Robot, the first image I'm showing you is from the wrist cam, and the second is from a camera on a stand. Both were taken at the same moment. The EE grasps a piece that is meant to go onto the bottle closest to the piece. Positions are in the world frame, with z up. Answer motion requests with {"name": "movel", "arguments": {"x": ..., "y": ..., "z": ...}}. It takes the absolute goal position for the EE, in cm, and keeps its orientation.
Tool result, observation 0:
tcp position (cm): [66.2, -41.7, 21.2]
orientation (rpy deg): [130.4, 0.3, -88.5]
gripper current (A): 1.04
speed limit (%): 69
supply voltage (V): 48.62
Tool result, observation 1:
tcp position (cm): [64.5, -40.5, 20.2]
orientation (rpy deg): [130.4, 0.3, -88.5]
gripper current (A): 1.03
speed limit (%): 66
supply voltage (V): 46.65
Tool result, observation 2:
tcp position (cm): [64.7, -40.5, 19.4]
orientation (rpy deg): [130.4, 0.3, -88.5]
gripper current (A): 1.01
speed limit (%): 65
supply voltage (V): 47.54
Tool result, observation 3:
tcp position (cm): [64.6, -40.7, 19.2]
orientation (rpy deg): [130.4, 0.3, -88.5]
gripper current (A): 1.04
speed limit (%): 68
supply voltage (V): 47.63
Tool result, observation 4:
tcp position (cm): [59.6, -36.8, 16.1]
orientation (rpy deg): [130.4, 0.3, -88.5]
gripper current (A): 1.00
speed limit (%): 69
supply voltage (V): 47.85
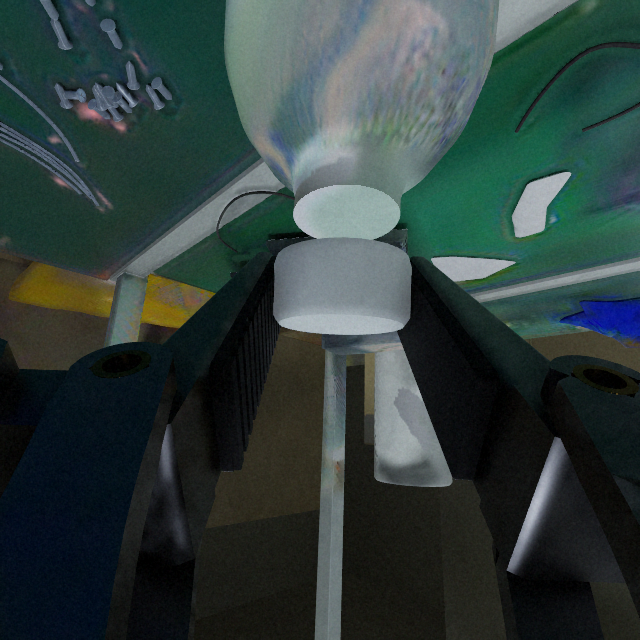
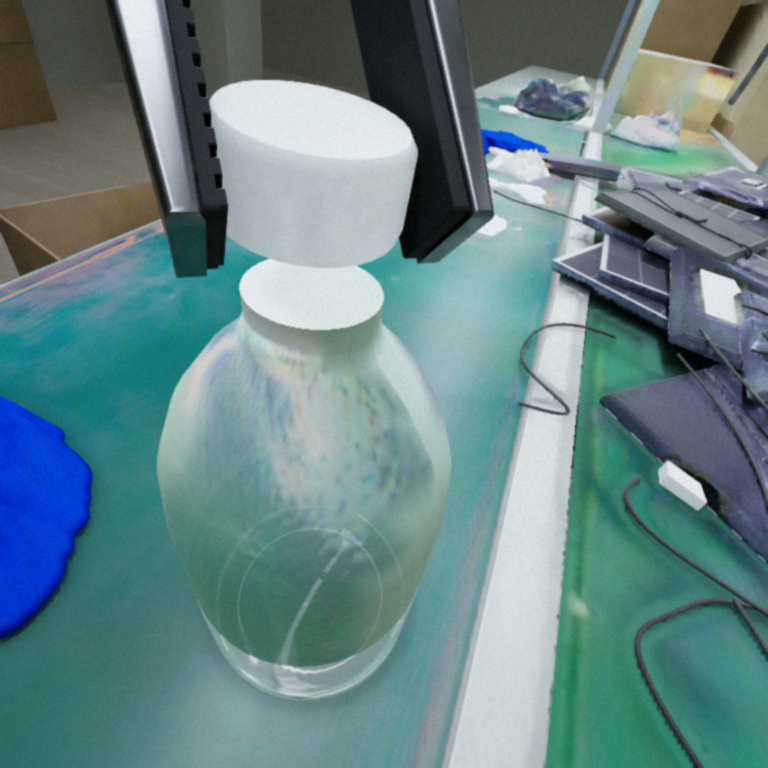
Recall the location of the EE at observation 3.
[64.6, -40.7, 19.2]
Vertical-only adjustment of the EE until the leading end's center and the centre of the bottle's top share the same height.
{"name": "movel", "arguments": {"x": 59.6, "y": -36.8, "z": 14.6}}
